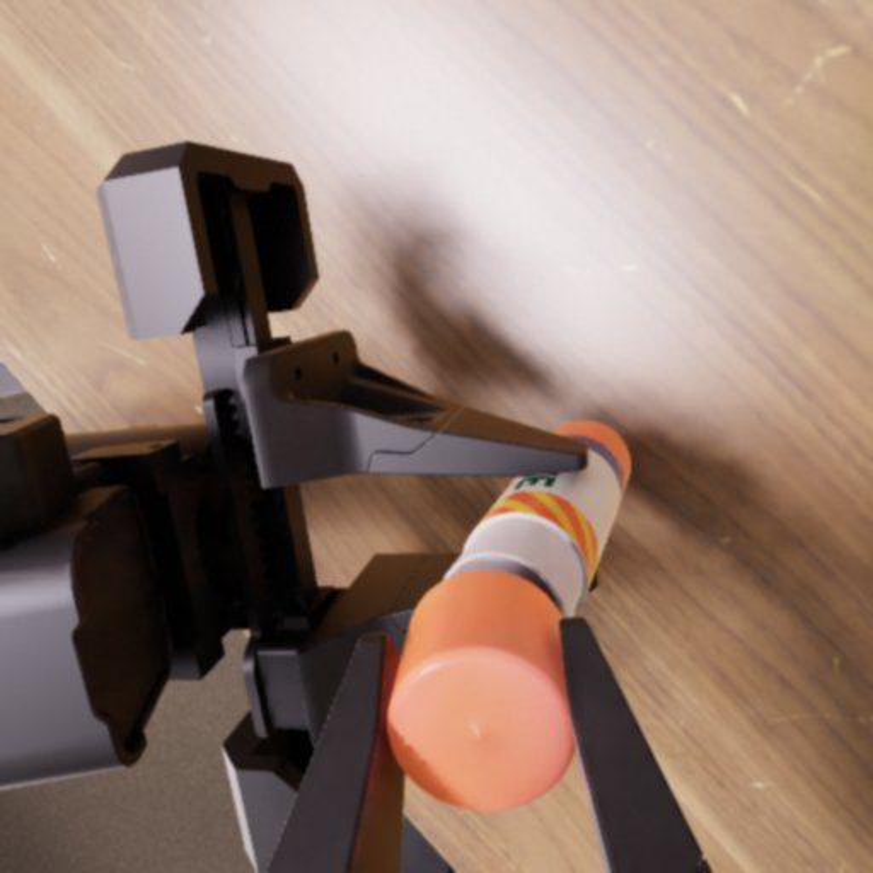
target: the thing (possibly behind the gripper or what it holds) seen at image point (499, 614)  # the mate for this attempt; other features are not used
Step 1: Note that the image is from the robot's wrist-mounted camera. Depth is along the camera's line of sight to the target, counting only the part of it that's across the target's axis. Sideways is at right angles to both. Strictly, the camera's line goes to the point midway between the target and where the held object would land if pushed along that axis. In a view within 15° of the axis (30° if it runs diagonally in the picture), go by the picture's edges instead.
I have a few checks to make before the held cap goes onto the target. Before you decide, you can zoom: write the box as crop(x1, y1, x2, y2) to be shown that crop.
crop(320, 520, 640, 840)
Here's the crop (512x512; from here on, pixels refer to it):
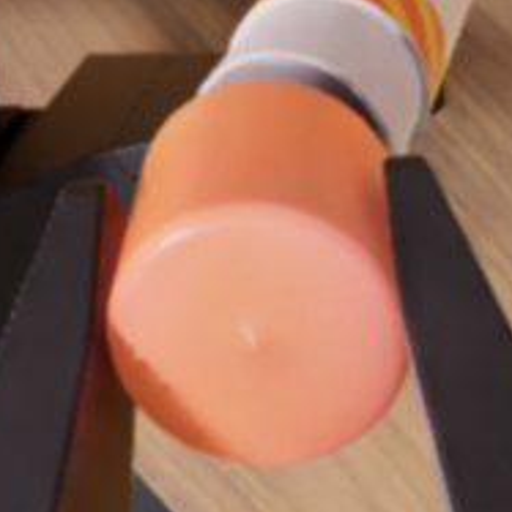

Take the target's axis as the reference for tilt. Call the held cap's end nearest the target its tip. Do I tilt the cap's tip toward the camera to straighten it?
Yes.

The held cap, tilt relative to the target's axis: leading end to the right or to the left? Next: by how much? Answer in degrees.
left, 13°

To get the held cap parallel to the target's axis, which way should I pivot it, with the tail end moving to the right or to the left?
left

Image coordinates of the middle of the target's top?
[287, 150]

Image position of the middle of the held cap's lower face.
[267, 195]

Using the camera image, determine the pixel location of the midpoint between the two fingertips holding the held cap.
[227, 186]

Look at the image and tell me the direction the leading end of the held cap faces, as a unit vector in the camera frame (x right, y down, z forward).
[0.10, -0.26, 0.96]

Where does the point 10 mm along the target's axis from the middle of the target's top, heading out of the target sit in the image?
[262, 195]

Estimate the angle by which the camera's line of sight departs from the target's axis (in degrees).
33°

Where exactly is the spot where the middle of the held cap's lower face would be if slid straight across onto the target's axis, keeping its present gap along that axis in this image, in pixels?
[263, 194]
